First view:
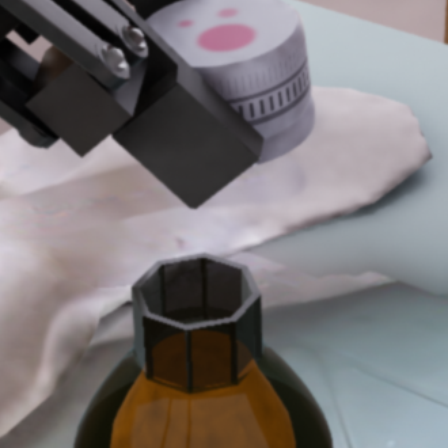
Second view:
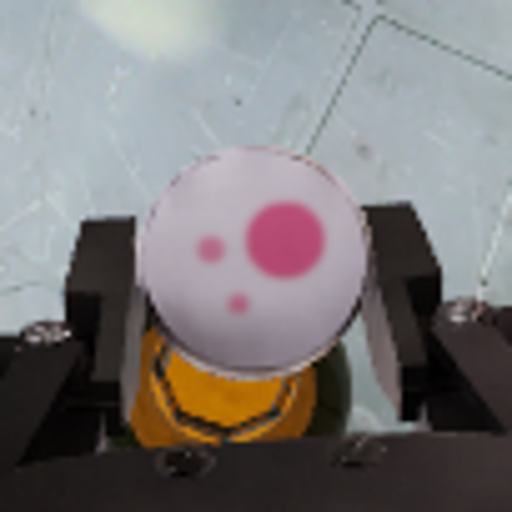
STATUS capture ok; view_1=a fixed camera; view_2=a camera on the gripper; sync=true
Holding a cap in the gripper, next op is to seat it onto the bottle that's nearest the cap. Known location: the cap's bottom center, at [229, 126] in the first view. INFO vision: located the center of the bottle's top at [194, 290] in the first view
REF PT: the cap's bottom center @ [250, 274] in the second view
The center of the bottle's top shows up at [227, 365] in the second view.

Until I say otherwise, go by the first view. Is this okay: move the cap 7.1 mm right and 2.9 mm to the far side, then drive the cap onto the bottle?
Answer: No. That move goes the wrong way. Swing the cap's top 5° right and 2° to the near side, pivoting on its bottom. Move the cap 7.1 mm left and 2.9 mm to the far side. Then push it straight on.

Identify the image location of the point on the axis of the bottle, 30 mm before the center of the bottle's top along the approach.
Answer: [188, 150]

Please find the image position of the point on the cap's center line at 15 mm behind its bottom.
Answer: [219, 46]

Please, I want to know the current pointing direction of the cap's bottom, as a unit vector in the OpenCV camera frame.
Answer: [0.12, 0.81, 0.57]

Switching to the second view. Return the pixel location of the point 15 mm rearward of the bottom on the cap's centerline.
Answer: [254, 261]

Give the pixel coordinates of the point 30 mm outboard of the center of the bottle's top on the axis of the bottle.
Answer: [235, 336]

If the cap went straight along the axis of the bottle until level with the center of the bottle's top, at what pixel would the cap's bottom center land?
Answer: [238, 320]

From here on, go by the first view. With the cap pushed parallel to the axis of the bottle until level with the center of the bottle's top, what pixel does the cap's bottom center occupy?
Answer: [234, 298]

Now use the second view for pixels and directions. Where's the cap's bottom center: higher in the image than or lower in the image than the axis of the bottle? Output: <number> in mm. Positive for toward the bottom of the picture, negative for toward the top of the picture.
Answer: -7.5

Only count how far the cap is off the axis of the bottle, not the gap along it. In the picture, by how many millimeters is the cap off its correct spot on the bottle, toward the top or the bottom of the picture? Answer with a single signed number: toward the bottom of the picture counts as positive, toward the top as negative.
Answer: -7.5 mm
